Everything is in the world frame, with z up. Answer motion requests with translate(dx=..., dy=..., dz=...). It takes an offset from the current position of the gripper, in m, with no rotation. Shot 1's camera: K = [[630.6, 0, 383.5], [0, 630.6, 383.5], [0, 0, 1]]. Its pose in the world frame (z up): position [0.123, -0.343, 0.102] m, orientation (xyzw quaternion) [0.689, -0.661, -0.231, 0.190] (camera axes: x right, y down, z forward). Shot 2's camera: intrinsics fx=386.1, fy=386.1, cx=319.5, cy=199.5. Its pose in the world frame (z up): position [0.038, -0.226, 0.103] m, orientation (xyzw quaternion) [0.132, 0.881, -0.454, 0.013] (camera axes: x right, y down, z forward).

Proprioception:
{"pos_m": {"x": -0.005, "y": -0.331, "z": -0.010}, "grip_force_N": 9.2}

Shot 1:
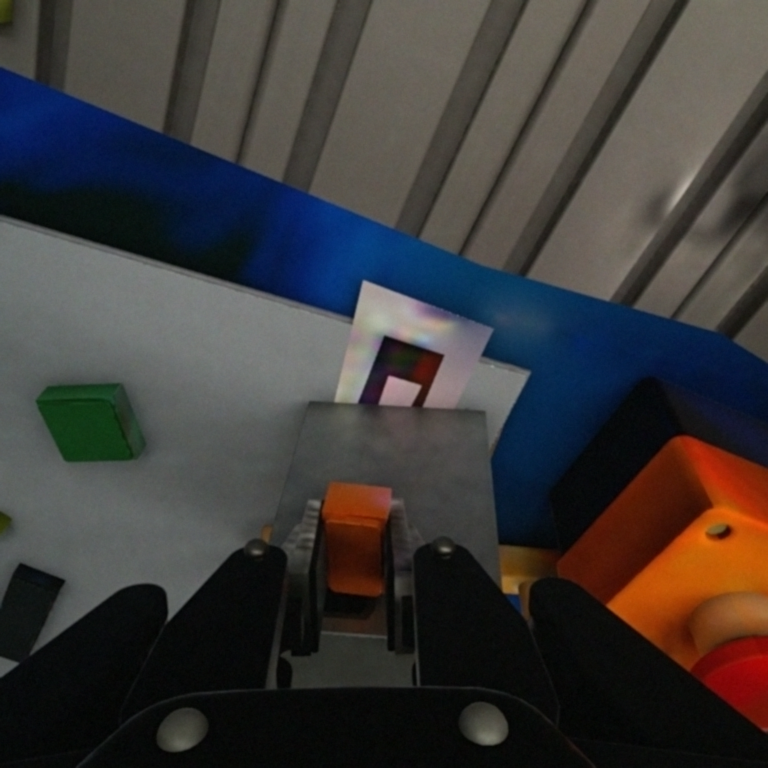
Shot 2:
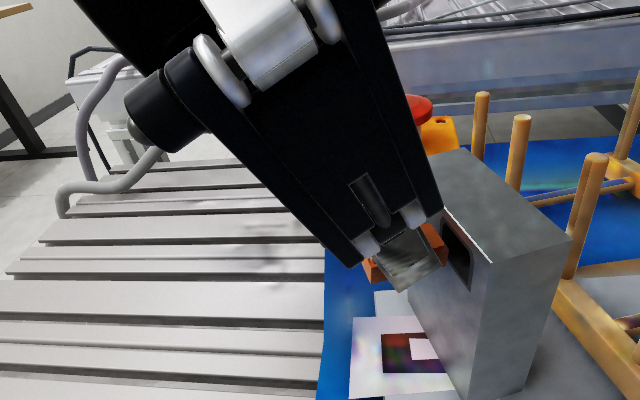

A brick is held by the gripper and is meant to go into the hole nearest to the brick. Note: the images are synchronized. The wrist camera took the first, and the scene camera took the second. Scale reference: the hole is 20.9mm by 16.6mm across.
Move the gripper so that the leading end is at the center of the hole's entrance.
translate(dx=-0.003, dy=0.007, dz=0.001)
